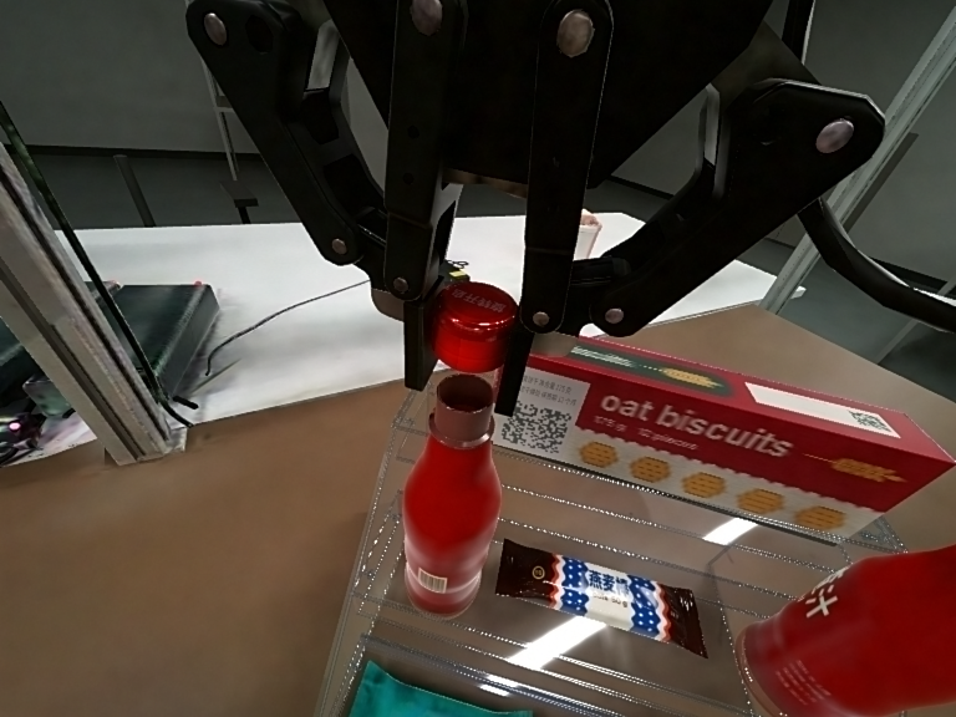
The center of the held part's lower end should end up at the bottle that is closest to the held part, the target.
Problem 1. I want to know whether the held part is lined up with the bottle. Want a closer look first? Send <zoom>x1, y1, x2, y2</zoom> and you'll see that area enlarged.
<zoom>370, 290, 550, 470</zoom>
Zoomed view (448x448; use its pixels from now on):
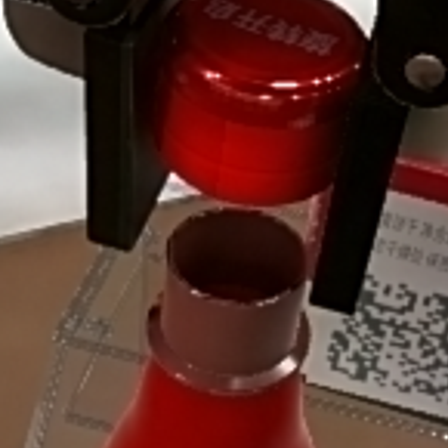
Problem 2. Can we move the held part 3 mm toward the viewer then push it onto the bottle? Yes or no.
No. That move goes the wrong way. Tilt the held part's top 5.0° away from the viewer, pivoting on its bottom. Move the held part 3 mm away from the viewer. Then guide it straight on.
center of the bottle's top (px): (238, 252)
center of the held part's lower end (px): (251, 139)
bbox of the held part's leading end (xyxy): [152, 80, 348, 209]
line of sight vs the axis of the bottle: 47.7°
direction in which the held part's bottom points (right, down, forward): [-0.13, 0.74, 0.66]
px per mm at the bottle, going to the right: 6.2
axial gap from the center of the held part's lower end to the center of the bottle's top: 25 mm
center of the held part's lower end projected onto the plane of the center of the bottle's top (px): (236, 265)
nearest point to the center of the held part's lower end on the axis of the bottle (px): (253, 127)
